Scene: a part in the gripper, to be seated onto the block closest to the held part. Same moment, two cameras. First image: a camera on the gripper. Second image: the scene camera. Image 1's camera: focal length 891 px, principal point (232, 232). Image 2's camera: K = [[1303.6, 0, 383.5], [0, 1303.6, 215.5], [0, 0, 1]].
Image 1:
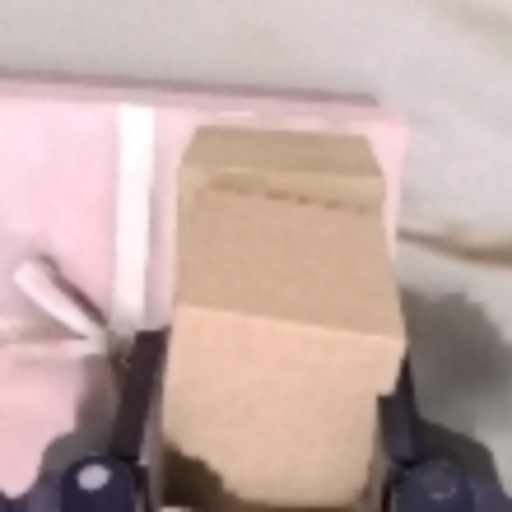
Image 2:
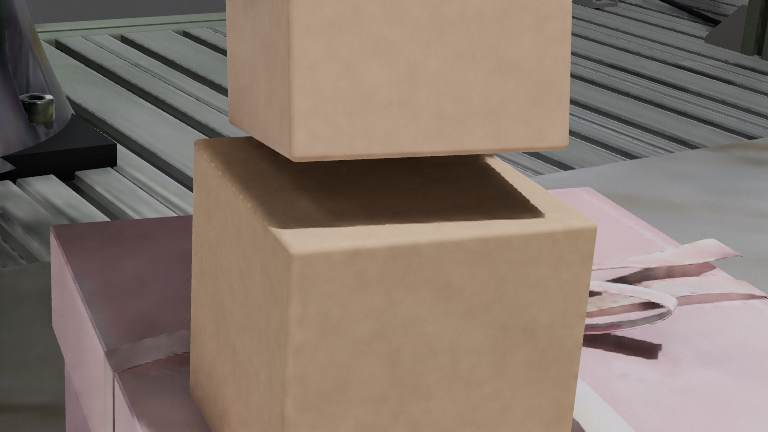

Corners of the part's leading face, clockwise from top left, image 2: (227, 124), (456, 116), (570, 151), (291, 163)
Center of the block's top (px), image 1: (274, 278)
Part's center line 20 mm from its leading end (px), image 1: (271, 341)
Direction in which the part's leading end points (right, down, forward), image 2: [0.00, 0.98, 0.18]
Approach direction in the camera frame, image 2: [-0.07, 0.94, 0.34]
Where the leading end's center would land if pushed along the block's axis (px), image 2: (382, 175)
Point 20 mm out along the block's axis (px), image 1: (274, 311)
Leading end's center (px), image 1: (273, 291)
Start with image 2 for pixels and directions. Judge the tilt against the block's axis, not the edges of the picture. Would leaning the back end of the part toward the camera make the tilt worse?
No
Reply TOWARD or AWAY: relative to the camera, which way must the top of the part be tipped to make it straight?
TOWARD
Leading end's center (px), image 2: (385, 136)
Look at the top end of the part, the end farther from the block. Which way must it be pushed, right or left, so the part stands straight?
Right
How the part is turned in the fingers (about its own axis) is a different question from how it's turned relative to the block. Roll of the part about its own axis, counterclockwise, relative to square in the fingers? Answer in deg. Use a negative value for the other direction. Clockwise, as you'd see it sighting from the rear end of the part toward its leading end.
-10
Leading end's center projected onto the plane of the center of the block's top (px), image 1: (273, 281)
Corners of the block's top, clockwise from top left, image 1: (177, 164), (388, 178), (365, 383), (169, 369)
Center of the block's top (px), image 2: (383, 177)
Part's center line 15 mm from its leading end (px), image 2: (385, 41)
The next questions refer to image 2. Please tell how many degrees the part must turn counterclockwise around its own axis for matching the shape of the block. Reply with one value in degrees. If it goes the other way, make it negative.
6
